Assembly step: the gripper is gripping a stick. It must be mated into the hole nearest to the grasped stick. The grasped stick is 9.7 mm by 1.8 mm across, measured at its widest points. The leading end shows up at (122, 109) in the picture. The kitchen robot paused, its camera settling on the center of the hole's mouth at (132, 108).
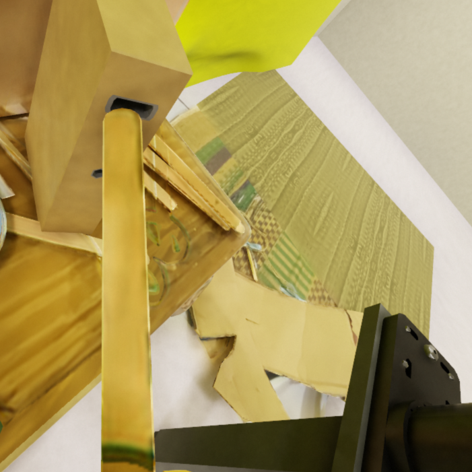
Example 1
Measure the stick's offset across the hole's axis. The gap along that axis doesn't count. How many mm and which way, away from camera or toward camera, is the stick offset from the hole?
9.4 mm toward the camera.
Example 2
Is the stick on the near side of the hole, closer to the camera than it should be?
Yes
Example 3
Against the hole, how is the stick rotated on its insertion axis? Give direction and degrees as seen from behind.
Anticlockwise 26°
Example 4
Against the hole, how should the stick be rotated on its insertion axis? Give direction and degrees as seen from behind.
Clockwise 26°
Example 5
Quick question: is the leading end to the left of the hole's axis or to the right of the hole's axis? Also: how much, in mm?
left, 2.6 mm
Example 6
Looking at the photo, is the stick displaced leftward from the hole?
Yes
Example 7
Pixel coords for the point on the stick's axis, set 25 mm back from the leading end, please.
(123, 195)
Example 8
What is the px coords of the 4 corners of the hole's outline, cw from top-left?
(115, 97), (154, 106), (147, 118), (109, 111)
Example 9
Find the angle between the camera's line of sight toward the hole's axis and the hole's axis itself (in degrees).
46°
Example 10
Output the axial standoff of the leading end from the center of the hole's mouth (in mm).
8.4 mm
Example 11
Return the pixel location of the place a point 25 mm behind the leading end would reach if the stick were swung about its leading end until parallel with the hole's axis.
(145, 192)
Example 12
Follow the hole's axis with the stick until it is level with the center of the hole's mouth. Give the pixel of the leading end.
(115, 85)
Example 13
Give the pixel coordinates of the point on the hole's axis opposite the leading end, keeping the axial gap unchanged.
(139, 131)
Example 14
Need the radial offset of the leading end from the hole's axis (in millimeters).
9.7 mm
